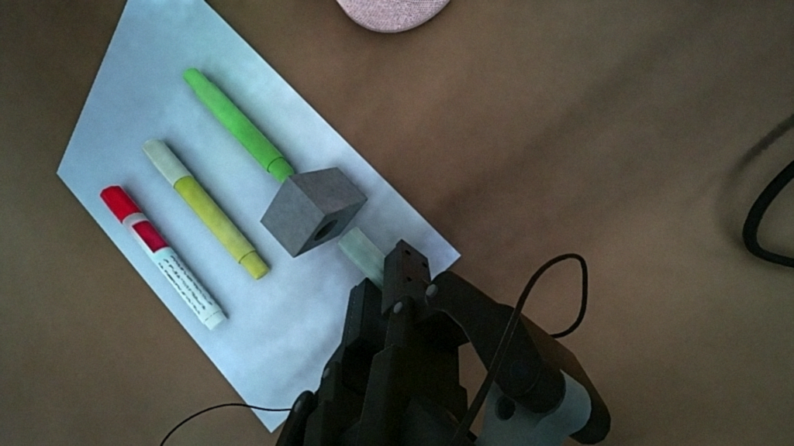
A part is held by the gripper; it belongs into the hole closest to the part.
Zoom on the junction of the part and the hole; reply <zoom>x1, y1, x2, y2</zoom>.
<zoom>300, 180, 400, 280</zoom>
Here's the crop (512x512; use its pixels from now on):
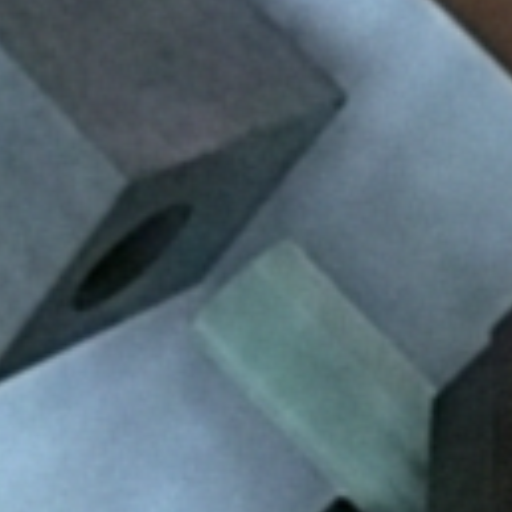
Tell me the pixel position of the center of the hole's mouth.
[132, 257]
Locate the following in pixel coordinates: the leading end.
[240, 286]
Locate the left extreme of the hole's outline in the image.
[73, 310]
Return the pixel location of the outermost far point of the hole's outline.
[146, 270]
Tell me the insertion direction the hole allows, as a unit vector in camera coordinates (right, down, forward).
[-0.70, -0.71, 0.12]
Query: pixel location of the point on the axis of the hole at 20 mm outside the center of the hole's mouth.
[259, 390]
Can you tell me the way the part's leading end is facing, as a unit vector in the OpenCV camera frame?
[-0.70, -0.71, 0.09]
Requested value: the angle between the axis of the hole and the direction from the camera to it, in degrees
75.5°
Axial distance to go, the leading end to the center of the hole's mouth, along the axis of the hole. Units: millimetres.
8 mm
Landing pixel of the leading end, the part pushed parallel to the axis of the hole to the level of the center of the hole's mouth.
[189, 233]
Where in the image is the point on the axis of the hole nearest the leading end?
[185, 313]
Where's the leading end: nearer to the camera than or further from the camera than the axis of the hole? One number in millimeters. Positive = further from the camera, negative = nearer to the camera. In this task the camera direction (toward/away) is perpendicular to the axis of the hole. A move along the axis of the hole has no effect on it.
9
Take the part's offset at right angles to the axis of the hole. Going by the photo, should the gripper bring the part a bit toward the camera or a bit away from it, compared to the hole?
A bit toward the camera, 9 mm.
